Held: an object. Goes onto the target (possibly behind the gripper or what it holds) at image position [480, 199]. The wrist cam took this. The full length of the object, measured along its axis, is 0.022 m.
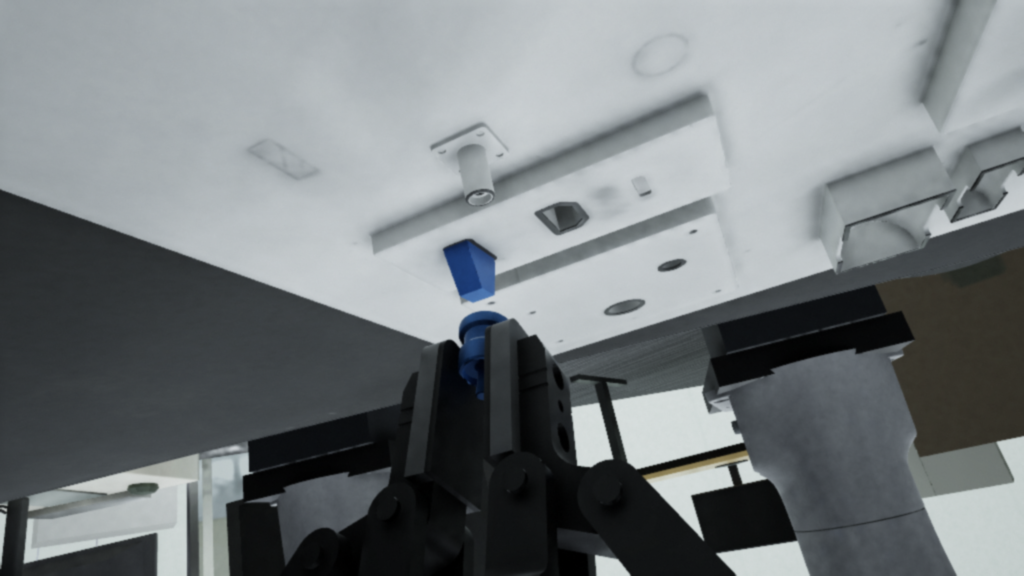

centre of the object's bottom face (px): [485, 327]

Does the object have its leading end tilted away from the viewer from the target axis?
yes
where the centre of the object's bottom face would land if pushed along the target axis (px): [464, 215]
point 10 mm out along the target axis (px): [487, 230]
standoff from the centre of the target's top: 3.46 cm

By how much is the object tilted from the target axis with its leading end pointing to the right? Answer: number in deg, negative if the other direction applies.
10
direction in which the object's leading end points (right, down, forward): [0.01, -0.70, 0.71]

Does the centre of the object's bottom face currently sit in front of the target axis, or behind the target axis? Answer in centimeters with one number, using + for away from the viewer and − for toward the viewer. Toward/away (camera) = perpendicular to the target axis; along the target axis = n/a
0.77

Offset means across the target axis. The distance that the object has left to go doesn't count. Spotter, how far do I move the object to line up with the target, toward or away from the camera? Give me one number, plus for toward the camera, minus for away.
+7.7 mm
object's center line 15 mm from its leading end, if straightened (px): [496, 381]
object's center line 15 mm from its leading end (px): [483, 372]
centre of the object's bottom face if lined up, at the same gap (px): [504, 314]
